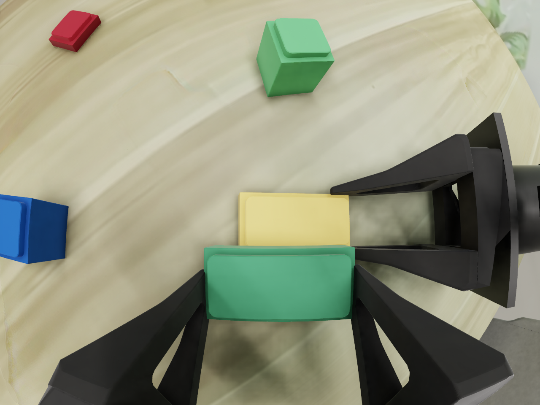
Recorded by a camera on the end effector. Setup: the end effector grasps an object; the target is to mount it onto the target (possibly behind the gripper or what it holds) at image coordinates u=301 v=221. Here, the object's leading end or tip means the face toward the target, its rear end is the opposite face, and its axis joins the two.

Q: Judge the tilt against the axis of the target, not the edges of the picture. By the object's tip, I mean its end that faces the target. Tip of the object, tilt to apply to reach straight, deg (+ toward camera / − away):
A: 13°
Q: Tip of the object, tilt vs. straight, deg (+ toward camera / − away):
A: -13°
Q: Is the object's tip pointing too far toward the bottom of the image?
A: No
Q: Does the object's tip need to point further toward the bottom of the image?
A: Yes
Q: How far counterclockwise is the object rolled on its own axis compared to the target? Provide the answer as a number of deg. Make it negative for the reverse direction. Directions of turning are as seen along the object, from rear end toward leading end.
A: -1
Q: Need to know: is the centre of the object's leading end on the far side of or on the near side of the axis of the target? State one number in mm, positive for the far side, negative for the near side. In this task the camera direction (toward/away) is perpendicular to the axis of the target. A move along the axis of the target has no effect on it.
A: -7.2
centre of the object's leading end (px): [279, 278]
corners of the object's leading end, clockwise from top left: [214, 245], [344, 244], [342, 306], [215, 306]
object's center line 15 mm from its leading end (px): [279, 284]
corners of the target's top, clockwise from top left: [245, 195], [349, 197], [350, 244], [245, 248]
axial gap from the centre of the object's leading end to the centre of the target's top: 8.4 mm
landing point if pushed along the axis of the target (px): [275, 275]
